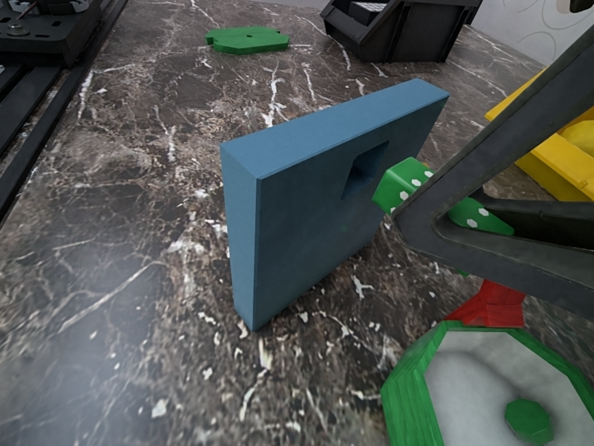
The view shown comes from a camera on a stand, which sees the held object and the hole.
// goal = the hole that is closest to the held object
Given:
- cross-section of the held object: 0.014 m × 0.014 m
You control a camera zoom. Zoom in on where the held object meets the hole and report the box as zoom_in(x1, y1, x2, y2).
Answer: zoom_in(280, 30, 440, 190)
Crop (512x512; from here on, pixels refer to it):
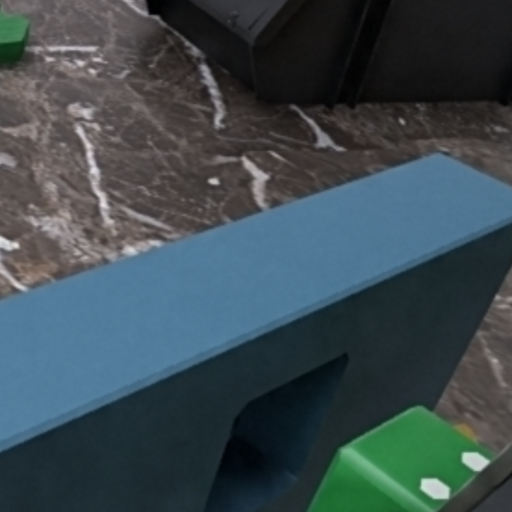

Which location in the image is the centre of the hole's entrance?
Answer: x=270, y=451

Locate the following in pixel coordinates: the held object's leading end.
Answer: x=350, y=474

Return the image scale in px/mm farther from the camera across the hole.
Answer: 3.3

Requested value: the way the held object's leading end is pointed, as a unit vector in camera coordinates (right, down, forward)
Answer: [-0.64, -0.65, 0.41]

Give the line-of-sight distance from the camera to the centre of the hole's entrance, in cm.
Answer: 10.2 cm

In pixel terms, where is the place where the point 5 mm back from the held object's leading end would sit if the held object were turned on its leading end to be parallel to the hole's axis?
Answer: x=390, y=502

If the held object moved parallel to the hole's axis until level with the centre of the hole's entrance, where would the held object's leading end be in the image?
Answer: x=282, y=427

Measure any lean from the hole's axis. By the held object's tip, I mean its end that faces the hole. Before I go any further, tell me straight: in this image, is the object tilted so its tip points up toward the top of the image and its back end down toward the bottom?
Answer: Yes

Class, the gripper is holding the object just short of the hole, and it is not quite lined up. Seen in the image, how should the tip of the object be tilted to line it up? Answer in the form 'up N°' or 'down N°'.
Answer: down 2°

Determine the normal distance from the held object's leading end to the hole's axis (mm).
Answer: 3 mm
